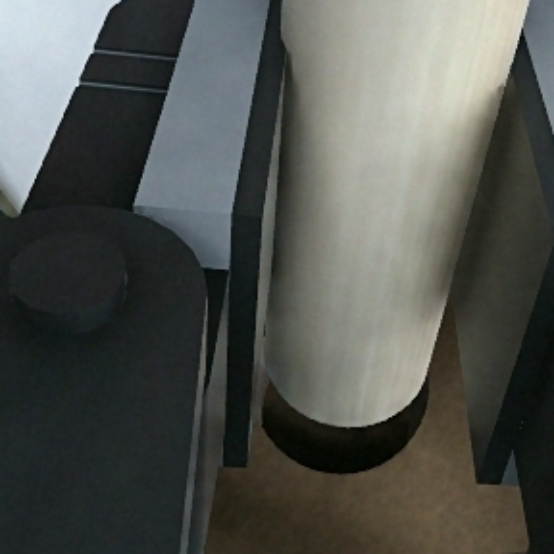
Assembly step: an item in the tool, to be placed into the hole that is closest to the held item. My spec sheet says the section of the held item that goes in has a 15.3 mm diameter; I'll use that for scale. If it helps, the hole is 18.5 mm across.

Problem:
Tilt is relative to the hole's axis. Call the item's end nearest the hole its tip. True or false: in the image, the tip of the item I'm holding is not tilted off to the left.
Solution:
False

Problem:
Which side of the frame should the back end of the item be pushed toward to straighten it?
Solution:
Left

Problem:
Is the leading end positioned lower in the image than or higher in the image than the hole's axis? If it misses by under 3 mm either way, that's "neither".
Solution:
neither

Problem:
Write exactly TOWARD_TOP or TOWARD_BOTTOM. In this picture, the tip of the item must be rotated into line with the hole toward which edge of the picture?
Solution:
TOWARD_TOP

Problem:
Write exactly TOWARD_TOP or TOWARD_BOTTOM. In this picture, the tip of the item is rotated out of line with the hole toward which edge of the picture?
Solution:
TOWARD_BOTTOM

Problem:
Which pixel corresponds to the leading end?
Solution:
(344, 363)

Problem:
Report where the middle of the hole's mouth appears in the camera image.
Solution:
(340, 381)

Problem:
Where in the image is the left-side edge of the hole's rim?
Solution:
(251, 381)

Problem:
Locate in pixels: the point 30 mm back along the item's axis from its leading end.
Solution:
(384, 114)

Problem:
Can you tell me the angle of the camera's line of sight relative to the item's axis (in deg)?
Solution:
36°

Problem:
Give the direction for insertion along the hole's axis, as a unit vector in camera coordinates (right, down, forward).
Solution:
[-0.01, 0.38, 0.93]

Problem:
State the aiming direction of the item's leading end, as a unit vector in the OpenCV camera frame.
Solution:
[-0.09, 0.73, 0.68]

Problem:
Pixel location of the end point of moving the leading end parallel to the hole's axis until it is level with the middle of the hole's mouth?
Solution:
(341, 385)
